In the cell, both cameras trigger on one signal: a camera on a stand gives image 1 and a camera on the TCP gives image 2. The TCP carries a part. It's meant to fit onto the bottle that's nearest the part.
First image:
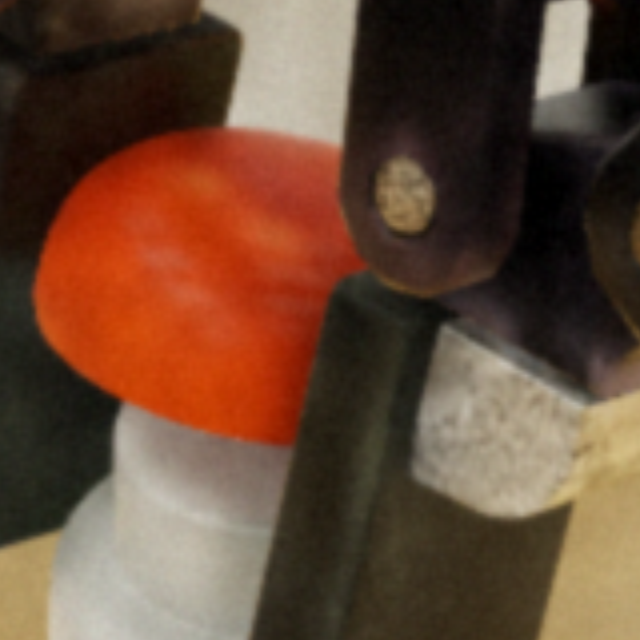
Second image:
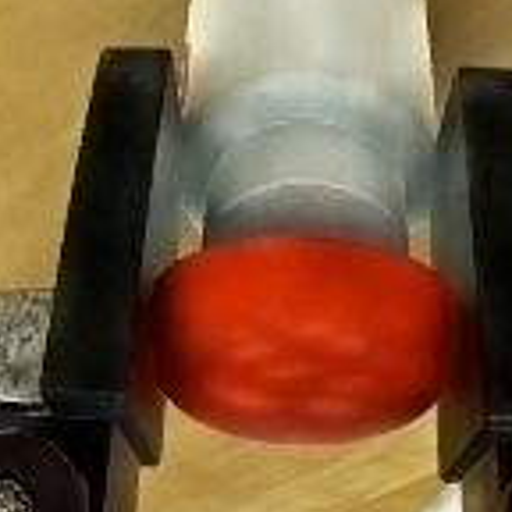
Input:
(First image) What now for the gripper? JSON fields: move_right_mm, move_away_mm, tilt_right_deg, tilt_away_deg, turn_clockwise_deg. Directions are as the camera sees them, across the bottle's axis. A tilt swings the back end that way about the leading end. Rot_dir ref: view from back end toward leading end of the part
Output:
{"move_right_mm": 1.6, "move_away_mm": 1.8, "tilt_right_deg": -10, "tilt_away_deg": -9, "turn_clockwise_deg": 0}
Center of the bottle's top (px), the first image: (279, 426)
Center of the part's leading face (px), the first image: (256, 341)
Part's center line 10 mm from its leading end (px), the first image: (284, 206)
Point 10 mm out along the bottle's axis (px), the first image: (280, 305)
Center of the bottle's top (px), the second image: (304, 261)
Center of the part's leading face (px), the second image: (302, 309)
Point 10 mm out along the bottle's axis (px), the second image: (303, 338)
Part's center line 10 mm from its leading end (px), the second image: (300, 408)
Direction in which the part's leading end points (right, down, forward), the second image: [0.02, -0.87, 0.49]
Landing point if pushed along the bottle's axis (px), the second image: (303, 245)
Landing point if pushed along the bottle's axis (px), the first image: (255, 442)
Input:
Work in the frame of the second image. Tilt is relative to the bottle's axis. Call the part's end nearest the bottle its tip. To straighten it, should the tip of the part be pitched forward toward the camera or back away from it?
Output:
The tip should be pitched back away from the camera.
